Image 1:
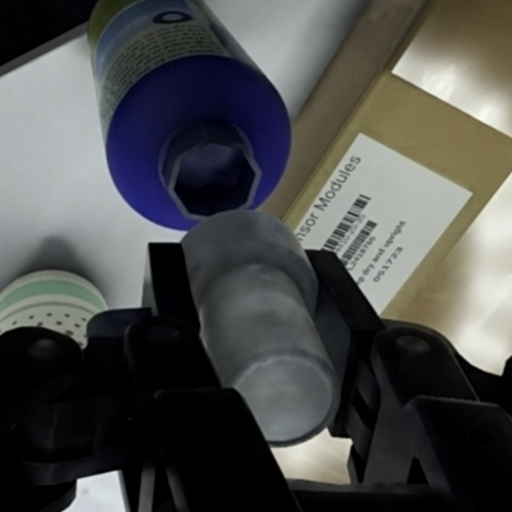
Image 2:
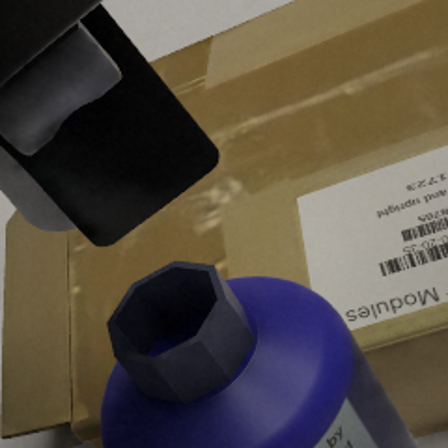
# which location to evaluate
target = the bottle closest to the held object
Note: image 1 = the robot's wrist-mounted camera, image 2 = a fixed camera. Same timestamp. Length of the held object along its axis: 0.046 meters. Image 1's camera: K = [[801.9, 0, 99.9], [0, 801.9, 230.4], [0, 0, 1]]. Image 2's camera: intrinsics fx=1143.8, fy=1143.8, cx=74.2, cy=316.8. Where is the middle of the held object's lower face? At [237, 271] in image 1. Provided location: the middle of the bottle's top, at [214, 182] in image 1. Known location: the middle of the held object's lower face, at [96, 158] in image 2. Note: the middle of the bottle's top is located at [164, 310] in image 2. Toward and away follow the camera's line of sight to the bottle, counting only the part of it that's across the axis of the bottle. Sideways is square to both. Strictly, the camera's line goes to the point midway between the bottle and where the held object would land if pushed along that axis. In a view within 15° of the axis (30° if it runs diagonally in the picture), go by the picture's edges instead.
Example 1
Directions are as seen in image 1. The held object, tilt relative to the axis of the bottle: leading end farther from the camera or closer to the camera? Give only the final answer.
farther
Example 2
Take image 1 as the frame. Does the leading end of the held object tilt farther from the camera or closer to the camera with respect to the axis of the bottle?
farther
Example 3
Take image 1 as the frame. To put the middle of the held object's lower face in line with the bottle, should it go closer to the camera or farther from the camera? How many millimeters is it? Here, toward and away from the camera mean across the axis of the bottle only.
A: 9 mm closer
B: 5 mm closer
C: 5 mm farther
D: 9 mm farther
B
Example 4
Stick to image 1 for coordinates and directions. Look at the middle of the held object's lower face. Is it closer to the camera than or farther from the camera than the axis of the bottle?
farther
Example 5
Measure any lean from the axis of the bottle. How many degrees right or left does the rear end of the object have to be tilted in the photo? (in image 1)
2° right.
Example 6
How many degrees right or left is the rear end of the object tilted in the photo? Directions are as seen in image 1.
2° left.
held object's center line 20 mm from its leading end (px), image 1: [254, 319]
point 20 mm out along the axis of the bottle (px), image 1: [231, 218]
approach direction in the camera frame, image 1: [-0.06, -0.46, 0.89]
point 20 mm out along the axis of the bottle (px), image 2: [107, 234]
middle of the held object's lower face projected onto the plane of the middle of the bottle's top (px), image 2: [193, 295]
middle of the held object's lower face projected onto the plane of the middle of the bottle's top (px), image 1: [208, 202]
